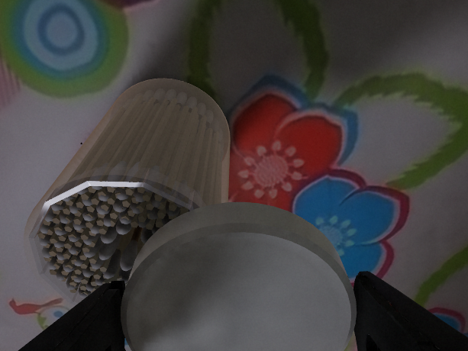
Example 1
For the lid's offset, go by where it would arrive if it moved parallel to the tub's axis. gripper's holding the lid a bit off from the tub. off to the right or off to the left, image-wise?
to the right
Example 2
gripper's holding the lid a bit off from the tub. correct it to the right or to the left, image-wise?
to the left
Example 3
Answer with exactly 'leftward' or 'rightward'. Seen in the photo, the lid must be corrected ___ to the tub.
leftward
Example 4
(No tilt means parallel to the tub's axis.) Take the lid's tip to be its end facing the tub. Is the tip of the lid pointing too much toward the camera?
No
